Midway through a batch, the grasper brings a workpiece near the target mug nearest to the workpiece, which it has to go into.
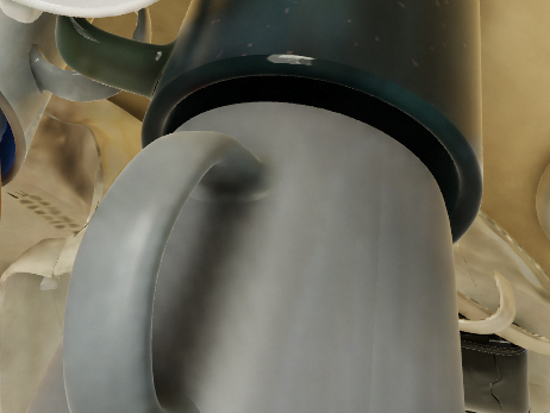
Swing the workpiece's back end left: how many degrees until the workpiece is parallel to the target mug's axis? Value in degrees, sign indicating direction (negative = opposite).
0
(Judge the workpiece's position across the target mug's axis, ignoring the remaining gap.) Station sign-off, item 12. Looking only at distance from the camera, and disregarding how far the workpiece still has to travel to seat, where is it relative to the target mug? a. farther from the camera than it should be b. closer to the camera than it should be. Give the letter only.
b
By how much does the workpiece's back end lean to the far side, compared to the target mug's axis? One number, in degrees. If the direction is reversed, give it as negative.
0
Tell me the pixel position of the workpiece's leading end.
[298, 194]
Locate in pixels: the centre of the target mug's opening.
[303, 184]
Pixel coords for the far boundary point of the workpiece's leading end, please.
[284, 264]
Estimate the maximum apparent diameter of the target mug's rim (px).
314 px
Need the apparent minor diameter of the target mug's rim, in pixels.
182 px
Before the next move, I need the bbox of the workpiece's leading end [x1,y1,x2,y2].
[160, 98, 445, 270]
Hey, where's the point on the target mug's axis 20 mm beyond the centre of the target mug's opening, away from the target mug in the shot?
[290, 251]
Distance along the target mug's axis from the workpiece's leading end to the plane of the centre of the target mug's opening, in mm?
7.0 mm
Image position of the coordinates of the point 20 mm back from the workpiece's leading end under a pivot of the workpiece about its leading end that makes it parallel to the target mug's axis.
[284, 267]
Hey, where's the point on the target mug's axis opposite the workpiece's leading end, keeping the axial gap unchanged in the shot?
[299, 206]
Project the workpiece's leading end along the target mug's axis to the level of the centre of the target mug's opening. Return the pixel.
[302, 172]
